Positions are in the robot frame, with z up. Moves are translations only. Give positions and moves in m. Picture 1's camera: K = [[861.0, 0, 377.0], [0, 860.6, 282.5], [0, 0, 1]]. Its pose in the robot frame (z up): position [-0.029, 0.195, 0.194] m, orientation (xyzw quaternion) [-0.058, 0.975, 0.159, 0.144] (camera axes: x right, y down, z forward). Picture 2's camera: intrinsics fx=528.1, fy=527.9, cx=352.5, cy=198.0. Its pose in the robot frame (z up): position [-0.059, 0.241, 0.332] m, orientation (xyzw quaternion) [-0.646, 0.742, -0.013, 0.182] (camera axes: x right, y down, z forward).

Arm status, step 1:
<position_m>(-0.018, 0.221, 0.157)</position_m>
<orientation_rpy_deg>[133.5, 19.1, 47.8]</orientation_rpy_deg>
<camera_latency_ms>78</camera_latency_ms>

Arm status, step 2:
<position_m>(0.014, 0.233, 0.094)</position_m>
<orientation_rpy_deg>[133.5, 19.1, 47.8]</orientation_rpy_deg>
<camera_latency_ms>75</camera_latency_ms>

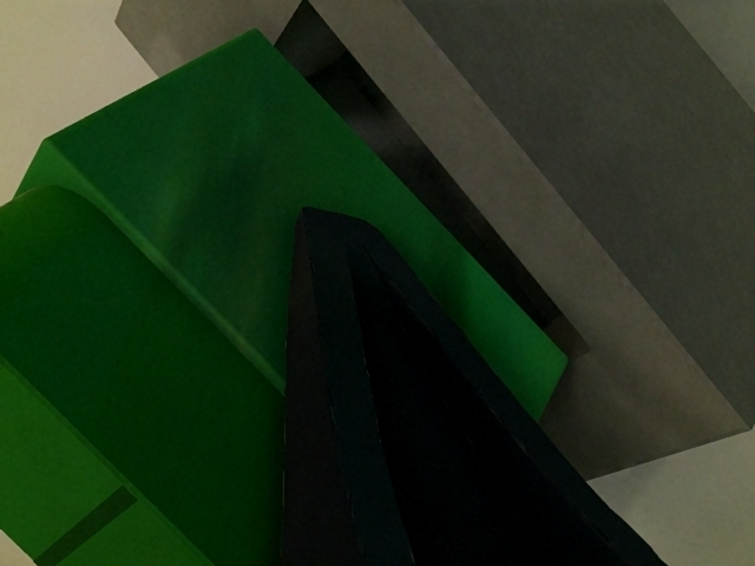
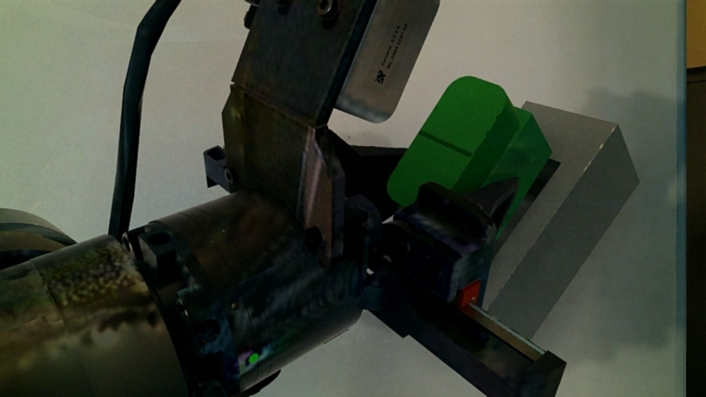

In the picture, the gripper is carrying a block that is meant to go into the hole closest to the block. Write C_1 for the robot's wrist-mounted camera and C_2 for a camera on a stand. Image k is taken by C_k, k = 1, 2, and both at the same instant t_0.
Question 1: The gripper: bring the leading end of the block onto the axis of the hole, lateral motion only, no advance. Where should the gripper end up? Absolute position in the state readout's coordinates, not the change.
(0.014, 0.233, 0.094)
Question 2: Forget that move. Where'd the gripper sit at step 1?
(-0.018, 0.221, 0.157)
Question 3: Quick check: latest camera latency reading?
75 ms
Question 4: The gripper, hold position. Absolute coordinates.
(0.014, 0.233, 0.094)
